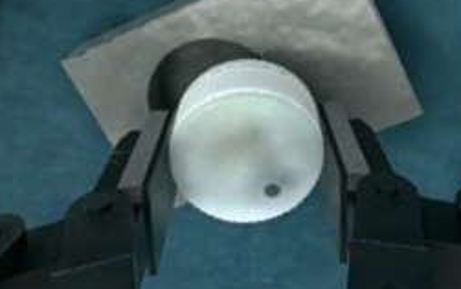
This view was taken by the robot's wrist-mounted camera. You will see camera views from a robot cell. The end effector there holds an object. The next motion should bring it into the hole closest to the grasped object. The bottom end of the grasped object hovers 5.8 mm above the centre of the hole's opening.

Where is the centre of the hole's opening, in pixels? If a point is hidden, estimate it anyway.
x=215, y=102

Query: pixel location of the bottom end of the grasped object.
x=247, y=121

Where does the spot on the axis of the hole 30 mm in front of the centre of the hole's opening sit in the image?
x=193, y=166

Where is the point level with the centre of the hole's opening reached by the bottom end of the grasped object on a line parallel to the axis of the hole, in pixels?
x=249, y=110

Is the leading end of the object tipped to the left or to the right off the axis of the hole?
left

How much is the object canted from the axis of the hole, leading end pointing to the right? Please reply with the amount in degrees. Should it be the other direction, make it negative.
-6

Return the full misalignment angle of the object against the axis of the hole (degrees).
6
